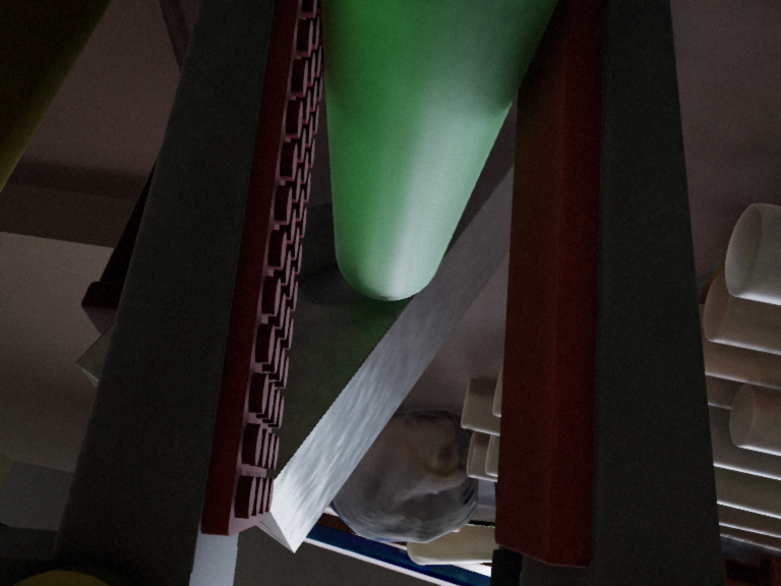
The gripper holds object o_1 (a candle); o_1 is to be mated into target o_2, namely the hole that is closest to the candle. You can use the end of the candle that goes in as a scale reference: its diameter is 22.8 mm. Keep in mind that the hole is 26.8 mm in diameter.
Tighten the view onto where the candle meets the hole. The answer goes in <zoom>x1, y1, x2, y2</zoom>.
<zoom>140, 0, 620, 480</zoom>
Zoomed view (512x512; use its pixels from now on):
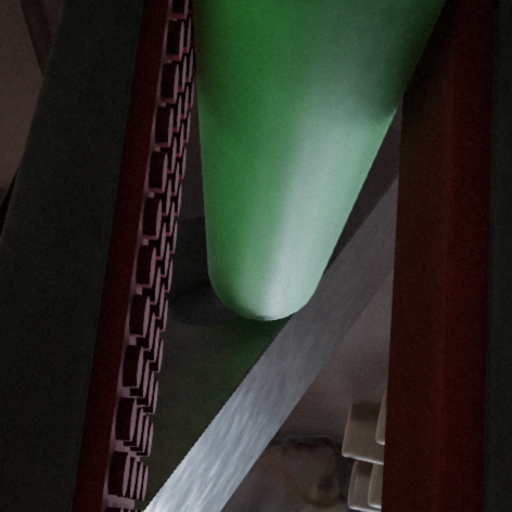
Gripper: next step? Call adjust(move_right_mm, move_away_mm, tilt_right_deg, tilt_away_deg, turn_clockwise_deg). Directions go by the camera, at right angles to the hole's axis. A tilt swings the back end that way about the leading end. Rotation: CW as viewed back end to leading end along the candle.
adjust(-12.2, 2.7, -2, 18, 0)
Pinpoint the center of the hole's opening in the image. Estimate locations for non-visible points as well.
(204, 268)
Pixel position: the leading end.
(264, 267)
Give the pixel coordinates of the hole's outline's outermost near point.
(208, 325)
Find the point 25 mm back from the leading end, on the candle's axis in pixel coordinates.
(271, 227)
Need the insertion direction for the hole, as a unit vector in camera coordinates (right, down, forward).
[0.01, 0.50, 0.87]
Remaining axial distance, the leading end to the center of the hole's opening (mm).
3.2 mm
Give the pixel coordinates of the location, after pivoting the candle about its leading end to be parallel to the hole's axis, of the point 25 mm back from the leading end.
(262, 189)
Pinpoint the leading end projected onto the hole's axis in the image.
(203, 260)
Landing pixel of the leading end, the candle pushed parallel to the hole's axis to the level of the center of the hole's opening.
(264, 275)
